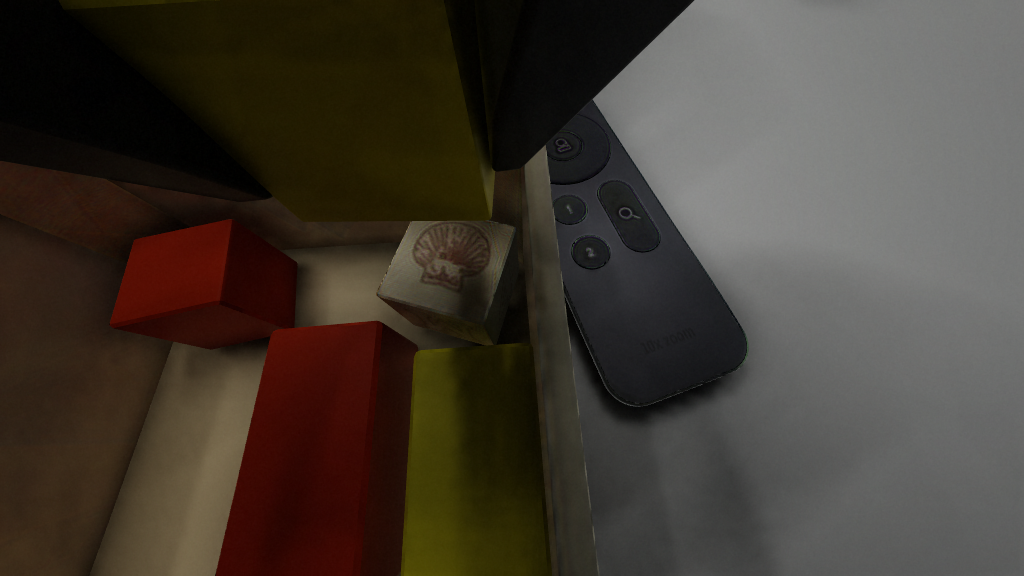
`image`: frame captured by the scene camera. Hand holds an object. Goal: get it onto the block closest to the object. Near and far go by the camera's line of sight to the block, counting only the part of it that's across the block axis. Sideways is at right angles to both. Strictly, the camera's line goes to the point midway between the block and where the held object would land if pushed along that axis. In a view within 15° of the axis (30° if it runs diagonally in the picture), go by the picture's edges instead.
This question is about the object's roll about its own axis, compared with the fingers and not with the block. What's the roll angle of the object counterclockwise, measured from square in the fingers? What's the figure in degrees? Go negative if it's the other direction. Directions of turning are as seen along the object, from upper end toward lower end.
-11

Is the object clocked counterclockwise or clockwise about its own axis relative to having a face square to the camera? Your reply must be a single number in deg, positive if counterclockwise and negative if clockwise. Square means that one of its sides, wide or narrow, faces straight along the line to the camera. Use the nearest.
-27

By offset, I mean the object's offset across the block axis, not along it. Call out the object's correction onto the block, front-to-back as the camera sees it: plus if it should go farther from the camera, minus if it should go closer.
-1.5 mm

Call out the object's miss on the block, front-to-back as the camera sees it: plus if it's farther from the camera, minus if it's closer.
+1.5 mm

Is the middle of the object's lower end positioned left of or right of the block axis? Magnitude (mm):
Right, 2.5 mm

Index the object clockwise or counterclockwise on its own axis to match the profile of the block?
Clockwise
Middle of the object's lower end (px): [410, 149]
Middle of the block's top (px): [447, 259]
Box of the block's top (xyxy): [373, 203, 517, 325]
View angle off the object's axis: 51°
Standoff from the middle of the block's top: 33.7 mm
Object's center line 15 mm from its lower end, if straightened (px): [367, 52]
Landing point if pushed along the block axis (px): [454, 250]
